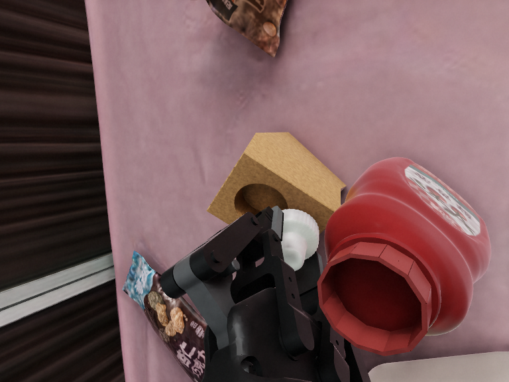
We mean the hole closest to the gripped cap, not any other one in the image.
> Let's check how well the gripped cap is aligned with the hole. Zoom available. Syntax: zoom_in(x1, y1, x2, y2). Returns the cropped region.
zoom_in(180, 110, 400, 330)
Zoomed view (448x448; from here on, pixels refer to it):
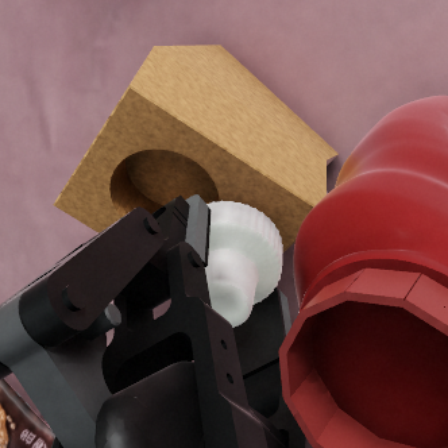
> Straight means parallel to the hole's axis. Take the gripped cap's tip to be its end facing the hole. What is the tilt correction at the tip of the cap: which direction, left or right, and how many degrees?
Right, 3.0°
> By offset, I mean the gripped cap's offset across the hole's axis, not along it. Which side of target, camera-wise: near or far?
Far.
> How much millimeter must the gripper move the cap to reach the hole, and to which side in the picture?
27.5 mm to the left
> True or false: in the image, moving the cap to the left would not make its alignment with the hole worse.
True
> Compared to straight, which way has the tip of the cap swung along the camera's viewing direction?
Away from the camera
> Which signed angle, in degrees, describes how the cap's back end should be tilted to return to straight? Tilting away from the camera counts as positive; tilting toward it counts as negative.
+3.8°
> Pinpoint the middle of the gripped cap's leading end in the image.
[227, 244]
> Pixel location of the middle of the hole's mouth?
[163, 197]
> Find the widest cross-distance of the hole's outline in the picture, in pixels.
112 px
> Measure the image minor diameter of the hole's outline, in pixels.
88 px
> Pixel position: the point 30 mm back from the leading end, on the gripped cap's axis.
[221, 300]
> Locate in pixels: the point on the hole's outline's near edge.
[174, 151]
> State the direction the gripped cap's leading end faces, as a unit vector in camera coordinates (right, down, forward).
[0.18, -0.49, 0.85]
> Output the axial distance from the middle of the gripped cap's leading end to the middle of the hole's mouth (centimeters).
0.22 cm
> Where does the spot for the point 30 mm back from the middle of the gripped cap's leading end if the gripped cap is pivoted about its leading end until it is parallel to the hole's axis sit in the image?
[215, 303]
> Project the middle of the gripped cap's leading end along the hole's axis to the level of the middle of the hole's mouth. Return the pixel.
[228, 240]
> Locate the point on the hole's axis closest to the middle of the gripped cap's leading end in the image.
[162, 200]
